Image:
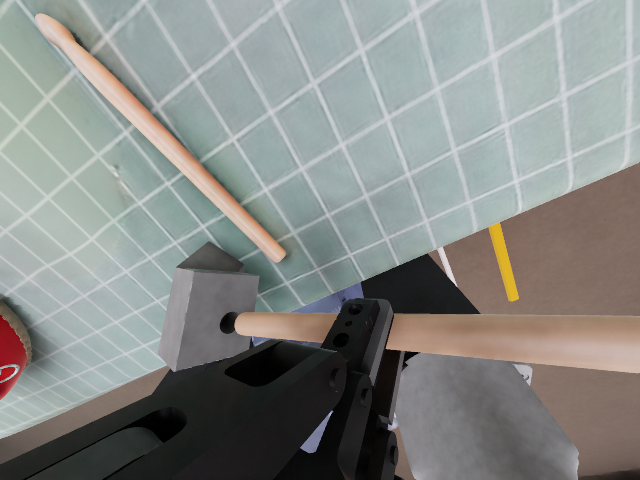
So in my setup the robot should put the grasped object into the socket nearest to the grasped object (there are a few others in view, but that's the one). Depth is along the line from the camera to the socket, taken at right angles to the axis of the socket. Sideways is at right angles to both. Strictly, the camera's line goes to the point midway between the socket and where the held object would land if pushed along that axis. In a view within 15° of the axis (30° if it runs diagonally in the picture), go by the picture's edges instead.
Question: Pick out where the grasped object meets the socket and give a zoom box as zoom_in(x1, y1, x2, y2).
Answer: zoom_in(210, 260, 310, 360)
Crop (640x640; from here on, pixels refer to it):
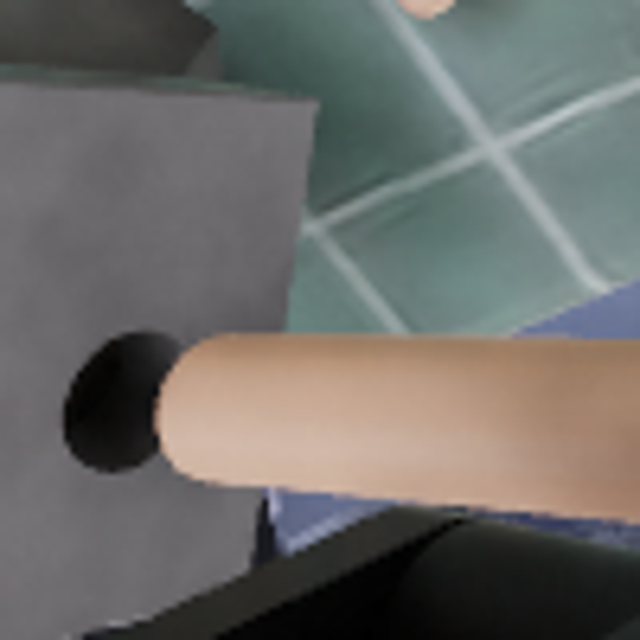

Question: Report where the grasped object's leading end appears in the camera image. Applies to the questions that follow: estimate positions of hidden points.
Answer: (203, 405)

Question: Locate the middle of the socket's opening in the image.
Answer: (130, 400)

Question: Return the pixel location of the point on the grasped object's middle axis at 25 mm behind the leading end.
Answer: (356, 413)

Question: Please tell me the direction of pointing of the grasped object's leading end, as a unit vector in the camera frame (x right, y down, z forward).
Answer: [-0.84, 0.17, 0.51]

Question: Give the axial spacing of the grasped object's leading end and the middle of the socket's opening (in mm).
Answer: 17.1

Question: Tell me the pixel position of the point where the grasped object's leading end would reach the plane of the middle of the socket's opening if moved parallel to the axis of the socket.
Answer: (128, 372)

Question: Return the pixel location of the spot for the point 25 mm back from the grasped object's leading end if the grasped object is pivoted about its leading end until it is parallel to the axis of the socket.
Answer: (333, 461)

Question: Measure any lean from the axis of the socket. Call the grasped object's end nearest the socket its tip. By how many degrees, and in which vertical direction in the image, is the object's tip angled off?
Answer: 12° down

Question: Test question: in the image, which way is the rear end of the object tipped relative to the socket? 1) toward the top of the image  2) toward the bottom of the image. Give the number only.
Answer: 1

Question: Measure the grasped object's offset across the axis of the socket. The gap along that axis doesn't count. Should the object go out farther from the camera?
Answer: Yes

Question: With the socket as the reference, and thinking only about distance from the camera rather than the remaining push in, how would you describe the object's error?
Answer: Closer to the camera than the target

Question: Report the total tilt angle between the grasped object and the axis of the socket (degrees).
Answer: 12
